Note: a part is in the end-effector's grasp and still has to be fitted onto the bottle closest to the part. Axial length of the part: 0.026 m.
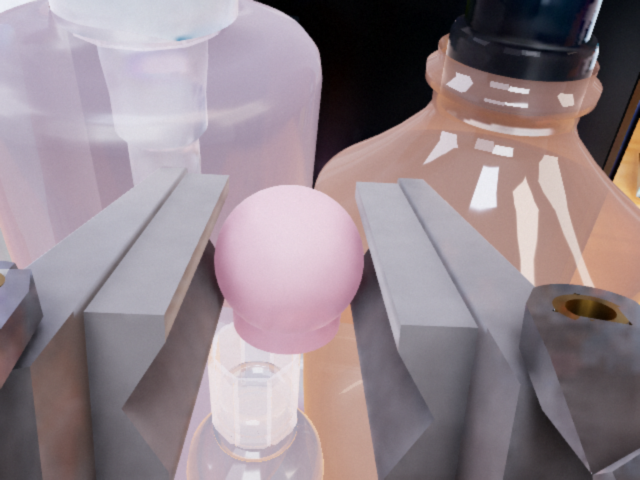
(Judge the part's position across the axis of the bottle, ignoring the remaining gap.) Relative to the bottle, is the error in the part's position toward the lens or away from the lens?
Toward the lens
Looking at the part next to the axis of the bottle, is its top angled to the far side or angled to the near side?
Far side
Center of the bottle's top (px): [255, 347]
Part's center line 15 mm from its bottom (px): [290, 249]
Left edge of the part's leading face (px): [233, 319]
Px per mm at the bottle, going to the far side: 3.9
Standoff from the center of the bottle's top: 11 mm
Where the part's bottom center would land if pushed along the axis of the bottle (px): [285, 359]
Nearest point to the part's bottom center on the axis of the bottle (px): [255, 308]
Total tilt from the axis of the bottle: 8°
